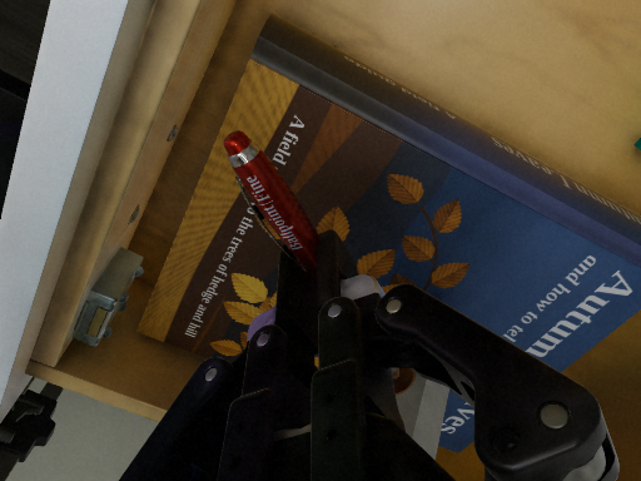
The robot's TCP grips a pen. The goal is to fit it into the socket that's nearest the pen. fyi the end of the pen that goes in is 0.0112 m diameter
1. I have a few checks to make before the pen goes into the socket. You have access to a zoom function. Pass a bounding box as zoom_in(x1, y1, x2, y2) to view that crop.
zoom_in(340, 320, 470, 450)
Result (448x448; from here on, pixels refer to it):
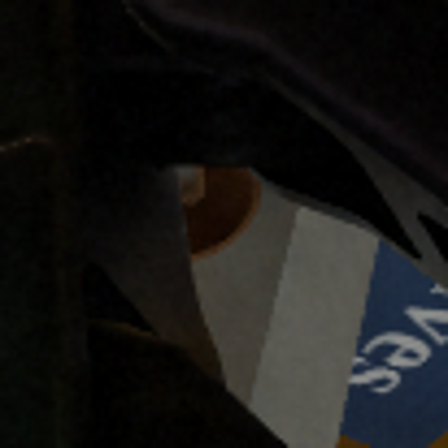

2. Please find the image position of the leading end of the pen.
(192, 193)

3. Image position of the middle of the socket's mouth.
(195, 201)

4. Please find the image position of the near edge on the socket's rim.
(222, 242)

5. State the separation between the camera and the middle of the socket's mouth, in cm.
23.3 cm

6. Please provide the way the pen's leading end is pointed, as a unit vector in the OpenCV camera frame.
[0.46, 0.70, 0.54]

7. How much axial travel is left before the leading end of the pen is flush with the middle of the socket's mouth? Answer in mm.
3 mm

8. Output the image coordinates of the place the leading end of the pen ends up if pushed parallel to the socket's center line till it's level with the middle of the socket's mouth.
(202, 208)

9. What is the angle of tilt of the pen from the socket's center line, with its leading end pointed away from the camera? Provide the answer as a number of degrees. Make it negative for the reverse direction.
4.7

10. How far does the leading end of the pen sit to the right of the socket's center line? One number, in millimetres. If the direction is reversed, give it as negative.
0

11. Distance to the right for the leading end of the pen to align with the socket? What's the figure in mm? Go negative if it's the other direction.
0

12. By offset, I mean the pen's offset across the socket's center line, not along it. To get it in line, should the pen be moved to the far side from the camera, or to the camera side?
To the far side from the camera, 2 mm.
